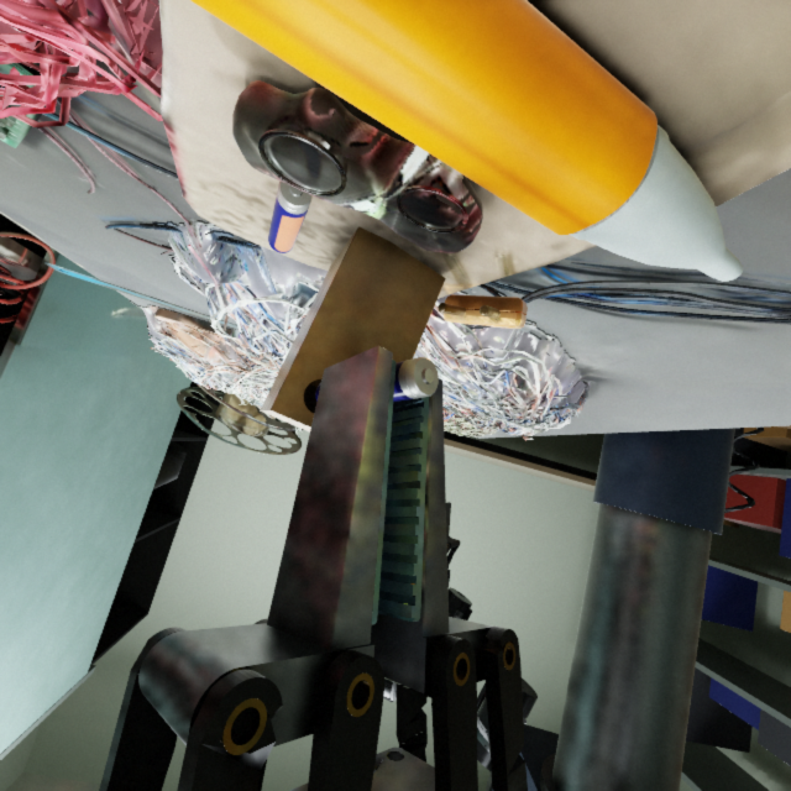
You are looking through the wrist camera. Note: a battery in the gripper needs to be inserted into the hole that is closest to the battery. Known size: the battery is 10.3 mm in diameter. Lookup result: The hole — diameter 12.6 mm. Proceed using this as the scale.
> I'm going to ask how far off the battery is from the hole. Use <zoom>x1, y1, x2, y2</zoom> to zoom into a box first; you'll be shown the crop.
<zoom>260, 320, 390, 450</zoom>
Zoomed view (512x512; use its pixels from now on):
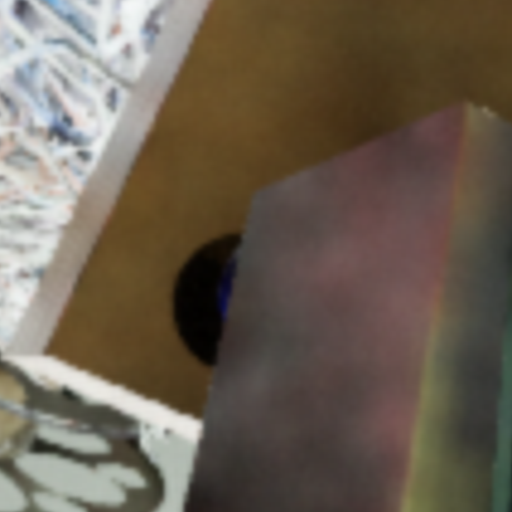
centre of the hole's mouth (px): (243, 304)
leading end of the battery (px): (267, 299)
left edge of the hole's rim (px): (172, 303)
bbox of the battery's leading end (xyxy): [215, 239, 316, 360]
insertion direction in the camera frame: [-0.40, 0.04, 0.92]
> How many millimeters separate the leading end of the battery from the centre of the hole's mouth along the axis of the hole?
Unclear when looking along the axis: about 3 to 17 mm. A look from the side would help.
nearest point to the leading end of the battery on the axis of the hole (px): (260, 301)
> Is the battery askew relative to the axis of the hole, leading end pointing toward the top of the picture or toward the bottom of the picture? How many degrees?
Hard to tell from this view: probably between 3° up and 40° down. A closer look or another angle would help.
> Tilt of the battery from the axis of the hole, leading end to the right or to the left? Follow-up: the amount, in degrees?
Hard to tell from this view: somewhere between 35° left and 8° right. I'd look again from closer, or from another side.
